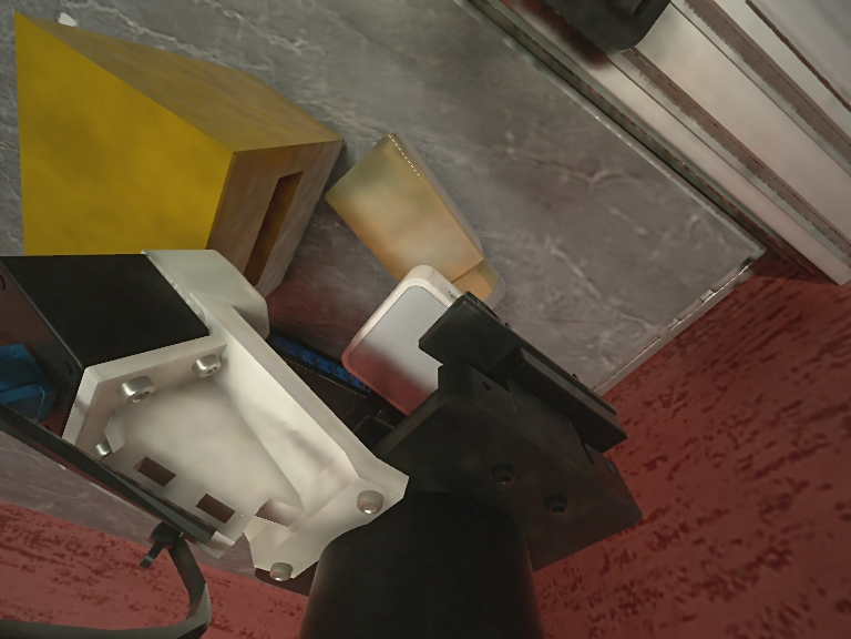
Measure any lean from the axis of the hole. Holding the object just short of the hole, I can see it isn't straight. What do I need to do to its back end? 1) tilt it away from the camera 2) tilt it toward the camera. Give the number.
1
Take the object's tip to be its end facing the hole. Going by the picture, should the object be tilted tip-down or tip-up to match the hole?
tip-down
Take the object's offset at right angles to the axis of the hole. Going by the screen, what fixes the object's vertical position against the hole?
Bring it higher
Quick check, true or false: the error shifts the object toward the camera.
True
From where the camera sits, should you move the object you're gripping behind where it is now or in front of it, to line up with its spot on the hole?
Behind
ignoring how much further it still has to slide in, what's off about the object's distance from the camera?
it's too close
